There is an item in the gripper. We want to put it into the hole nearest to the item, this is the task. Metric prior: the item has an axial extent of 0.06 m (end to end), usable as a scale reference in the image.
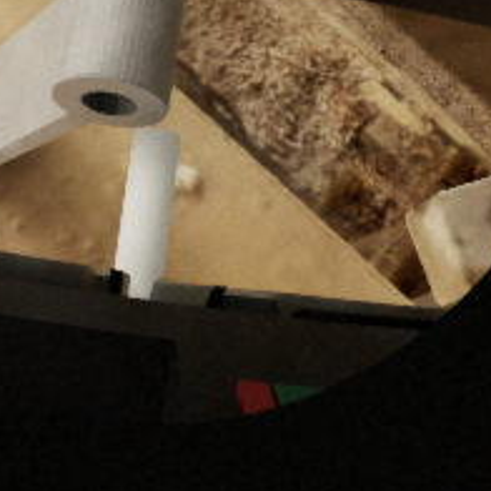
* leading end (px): [157, 135]
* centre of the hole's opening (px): [109, 103]
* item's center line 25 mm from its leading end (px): [136, 285]
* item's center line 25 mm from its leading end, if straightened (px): [134, 283]
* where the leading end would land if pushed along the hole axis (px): [159, 121]
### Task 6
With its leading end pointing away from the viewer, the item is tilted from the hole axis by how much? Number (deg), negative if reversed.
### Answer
-5
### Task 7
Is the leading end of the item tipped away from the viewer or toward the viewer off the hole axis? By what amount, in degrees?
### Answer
toward, 5°
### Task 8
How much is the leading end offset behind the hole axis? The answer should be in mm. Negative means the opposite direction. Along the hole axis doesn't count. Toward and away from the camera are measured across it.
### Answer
4
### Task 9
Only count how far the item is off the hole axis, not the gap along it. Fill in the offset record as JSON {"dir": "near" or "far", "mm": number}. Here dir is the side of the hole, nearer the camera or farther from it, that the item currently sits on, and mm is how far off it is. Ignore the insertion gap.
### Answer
{"dir": "far", "mm": 4}
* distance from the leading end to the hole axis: 9 mm
